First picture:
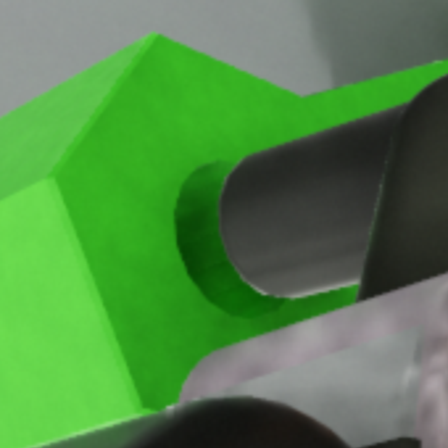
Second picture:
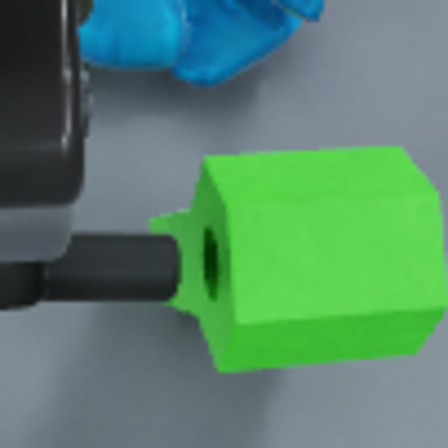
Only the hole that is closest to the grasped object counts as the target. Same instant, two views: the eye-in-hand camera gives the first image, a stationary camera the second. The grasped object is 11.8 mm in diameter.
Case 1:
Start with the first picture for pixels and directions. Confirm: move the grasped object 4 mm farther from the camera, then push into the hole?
No. Swing the grasped object's tail end 4° up in the image, pivoting on its leading end. Then make that move, and push it straight in.
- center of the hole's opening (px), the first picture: (238, 238)
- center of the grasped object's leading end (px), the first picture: (262, 228)
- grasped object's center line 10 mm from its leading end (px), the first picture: (354, 202)
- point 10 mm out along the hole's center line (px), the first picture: (321, 205)
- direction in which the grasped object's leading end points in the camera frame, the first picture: [-0.74, 0.24, 0.63]
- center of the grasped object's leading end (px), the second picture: (176, 267)
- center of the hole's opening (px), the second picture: (210, 263)
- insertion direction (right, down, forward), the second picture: [0.98, -0.05, 0.19]
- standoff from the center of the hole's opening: 7 mm
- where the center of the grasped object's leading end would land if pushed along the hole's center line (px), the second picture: (215, 264)
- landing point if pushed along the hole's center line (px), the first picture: (205, 251)
